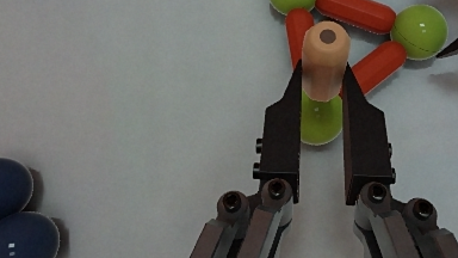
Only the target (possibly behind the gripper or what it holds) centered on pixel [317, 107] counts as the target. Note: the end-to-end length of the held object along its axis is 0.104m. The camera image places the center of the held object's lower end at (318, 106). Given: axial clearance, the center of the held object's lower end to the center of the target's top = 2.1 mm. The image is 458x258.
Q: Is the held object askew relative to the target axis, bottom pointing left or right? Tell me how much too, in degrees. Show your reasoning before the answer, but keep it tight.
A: Bottom at (318, 106)
50 mm back along its center line: (323, 67)
If it were straight, that would be at (326, 75)
The difference has a component of 4.6 px left
At about 2.38 px/mm, that's 4.6 / 2.38 = 1.9 mm
Its top leans asin(1.9 / 50) = 2° that way, so its bottom points right
Answer: 2 degrees right
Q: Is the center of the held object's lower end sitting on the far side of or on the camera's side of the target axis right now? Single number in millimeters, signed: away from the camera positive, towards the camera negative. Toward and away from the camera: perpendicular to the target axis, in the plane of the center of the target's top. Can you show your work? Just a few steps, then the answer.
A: Bottom at (318, 106), target at (317, 107)
Gap along the axis ≈ 2.1 mm
Pushed straight on, it lands at (318, 107)
Its miss has a component of 0.2 px towards the camera
Scale that way ≈ 1.79 px/mm
Offset = 0.2 / 1.79 = 0.1 mm
Answer: -0.1
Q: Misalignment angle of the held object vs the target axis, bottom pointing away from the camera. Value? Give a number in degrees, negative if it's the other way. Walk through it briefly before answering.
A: If it were straight, the held object would be seen about 15° from end-on
It's seen about 19° from end-on
Its top leans 19 - 15 = 4° away from the camera, so its bottom points towards the camera
Answer: -4
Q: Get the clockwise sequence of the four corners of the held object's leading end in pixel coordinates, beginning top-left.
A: (291, 101), (322, 81), (345, 111), (313, 132)
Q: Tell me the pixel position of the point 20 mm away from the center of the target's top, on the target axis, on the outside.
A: (320, 96)
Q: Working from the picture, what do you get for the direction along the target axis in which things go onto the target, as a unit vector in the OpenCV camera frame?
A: [-0.01, 0.34, 0.94]
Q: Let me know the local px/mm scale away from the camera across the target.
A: 1.8
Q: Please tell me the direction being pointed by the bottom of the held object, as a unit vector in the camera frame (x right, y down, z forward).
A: [0.01, 0.40, 0.92]
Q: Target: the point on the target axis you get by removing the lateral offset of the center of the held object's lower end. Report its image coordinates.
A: (318, 106)
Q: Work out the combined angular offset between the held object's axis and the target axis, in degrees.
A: 4
